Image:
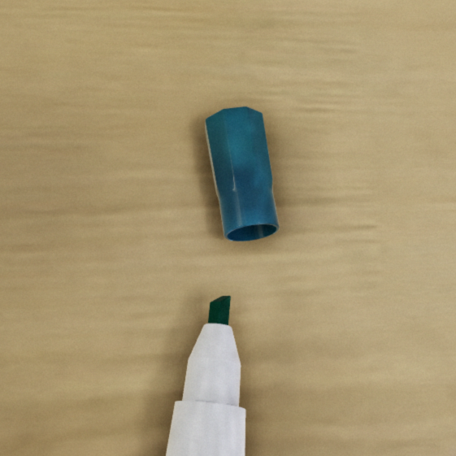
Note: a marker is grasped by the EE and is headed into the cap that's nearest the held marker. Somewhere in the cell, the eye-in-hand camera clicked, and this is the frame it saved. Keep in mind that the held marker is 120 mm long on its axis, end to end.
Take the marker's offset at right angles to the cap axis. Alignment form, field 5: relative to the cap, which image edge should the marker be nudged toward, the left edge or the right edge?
Right edge

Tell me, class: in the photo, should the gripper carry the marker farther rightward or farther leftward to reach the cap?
It should carry it farther rightward.

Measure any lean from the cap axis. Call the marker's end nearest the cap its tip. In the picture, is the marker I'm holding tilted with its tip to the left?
No

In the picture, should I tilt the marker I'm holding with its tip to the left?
Yes

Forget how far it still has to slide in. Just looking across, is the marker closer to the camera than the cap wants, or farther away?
closer
